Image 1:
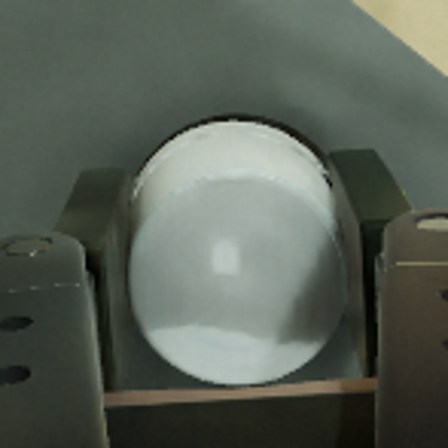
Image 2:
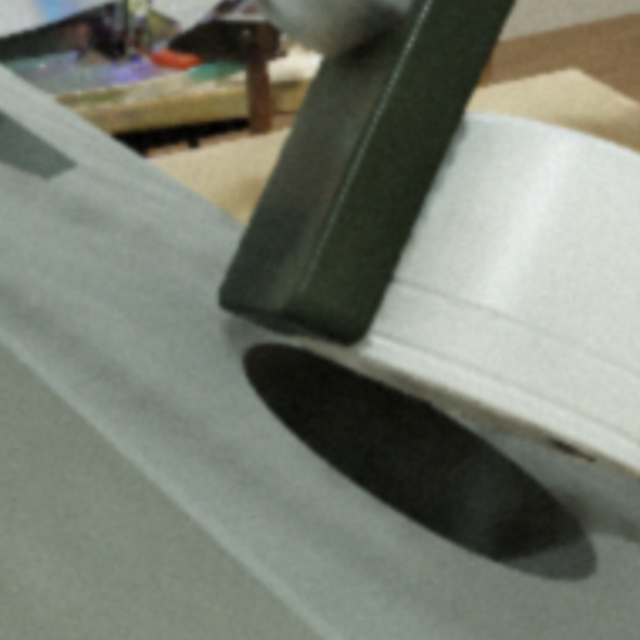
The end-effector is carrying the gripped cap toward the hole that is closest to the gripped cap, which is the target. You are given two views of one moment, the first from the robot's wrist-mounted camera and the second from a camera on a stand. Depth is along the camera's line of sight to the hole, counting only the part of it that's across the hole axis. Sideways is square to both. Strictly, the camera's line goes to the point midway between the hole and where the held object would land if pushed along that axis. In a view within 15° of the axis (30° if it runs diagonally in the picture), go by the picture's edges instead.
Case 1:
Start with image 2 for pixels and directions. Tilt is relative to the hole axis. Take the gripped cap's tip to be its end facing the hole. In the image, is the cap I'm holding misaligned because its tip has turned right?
Yes
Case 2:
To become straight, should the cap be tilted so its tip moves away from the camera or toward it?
It should be tilted so its tip moves away from the camera.
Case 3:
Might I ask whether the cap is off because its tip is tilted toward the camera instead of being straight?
Yes
